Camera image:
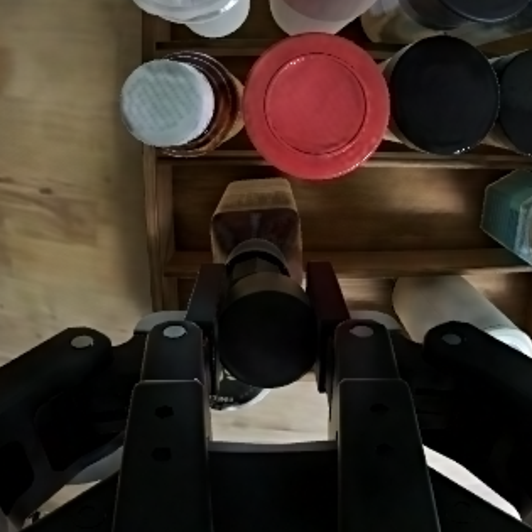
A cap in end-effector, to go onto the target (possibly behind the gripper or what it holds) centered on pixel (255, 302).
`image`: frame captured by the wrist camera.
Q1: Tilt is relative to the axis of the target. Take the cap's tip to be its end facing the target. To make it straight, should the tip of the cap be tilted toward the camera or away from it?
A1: The tip should be tilted 5.1° toward the camera.

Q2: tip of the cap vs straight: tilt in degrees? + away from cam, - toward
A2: +5.1°

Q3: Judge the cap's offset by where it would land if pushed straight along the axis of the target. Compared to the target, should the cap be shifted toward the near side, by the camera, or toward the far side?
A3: Toward the far side, 4.4 mm.

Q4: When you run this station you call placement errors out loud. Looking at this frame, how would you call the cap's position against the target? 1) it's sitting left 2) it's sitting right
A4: 2

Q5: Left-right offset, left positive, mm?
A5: -3.8 mm

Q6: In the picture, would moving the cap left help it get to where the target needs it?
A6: Yes
